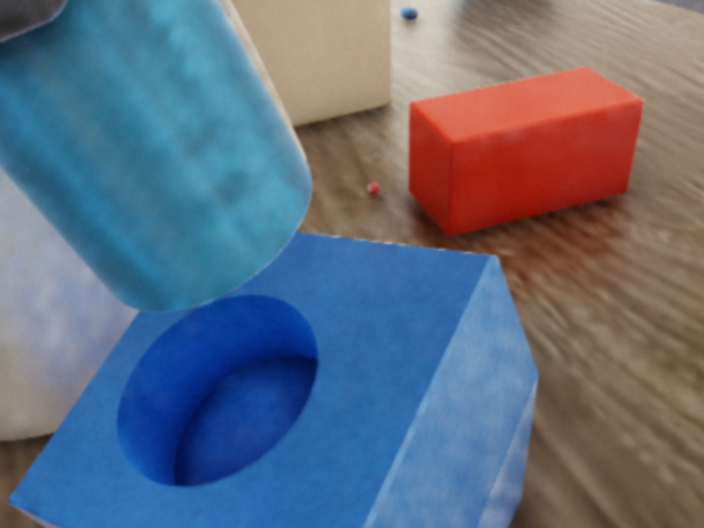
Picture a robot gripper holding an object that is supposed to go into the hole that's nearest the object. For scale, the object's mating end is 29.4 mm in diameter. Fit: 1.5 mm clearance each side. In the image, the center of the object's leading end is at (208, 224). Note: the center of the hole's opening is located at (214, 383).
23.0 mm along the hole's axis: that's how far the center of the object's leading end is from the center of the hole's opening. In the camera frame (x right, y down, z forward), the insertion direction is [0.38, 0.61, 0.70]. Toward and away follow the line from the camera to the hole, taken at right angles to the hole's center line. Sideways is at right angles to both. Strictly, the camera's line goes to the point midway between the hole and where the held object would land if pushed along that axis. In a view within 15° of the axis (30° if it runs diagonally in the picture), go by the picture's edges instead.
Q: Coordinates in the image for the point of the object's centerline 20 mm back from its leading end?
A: (120, 98)
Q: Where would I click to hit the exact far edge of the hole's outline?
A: (173, 324)
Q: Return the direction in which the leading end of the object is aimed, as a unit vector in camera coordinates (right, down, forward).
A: [0.39, 0.63, 0.67]
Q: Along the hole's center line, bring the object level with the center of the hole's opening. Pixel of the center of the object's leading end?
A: (283, 330)
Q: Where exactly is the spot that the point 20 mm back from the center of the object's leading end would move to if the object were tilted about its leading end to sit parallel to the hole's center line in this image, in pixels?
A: (121, 101)
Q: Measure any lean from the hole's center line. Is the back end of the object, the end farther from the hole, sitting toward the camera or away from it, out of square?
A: Away from it
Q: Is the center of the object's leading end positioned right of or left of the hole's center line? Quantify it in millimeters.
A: 12.6 mm right
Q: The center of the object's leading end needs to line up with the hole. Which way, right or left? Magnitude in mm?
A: 12.6 mm left
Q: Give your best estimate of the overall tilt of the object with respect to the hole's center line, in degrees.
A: 2
